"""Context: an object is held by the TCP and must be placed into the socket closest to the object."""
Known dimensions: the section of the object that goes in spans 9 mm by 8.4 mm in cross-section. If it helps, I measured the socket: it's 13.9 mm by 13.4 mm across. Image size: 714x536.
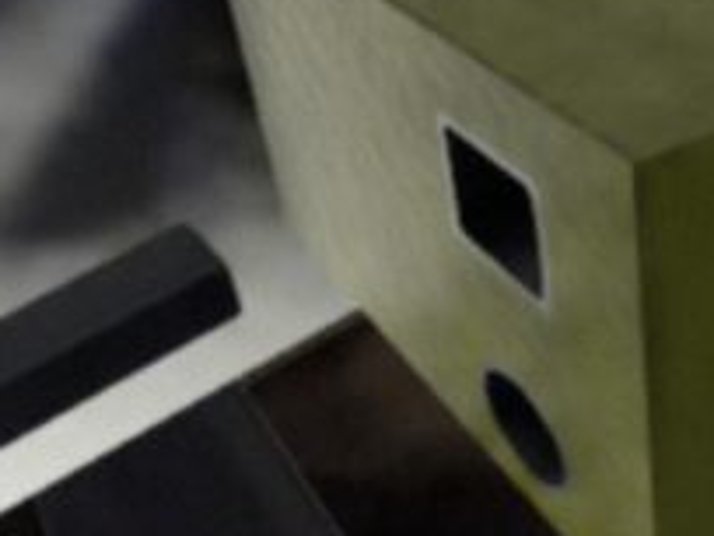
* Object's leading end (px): (215, 265)
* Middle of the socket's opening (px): (493, 212)
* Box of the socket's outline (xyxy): [442, 121, 546, 307]
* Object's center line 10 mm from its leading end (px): (130, 313)
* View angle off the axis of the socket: 68.8 deg
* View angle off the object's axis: 78.3 deg
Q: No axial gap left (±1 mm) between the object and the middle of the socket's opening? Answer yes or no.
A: No
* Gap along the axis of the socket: 24.3 mm
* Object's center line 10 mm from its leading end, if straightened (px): (124, 302)
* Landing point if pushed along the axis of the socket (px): (442, 173)
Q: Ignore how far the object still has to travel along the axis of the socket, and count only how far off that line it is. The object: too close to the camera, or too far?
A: Too far
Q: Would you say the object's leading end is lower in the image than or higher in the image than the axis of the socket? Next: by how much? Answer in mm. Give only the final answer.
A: 5.3 mm higher
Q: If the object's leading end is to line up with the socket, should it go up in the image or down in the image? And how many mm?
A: 5.3 mm down
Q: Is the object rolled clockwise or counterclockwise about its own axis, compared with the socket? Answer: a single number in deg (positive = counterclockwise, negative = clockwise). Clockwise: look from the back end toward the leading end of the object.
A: -6.7
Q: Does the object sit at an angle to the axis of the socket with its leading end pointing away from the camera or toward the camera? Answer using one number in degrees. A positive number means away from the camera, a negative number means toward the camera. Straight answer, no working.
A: +2.0
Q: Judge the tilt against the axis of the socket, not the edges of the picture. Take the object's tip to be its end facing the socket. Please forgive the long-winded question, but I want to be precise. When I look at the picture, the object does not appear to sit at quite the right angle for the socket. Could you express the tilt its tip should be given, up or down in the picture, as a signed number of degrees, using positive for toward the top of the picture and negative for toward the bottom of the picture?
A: -7.1°
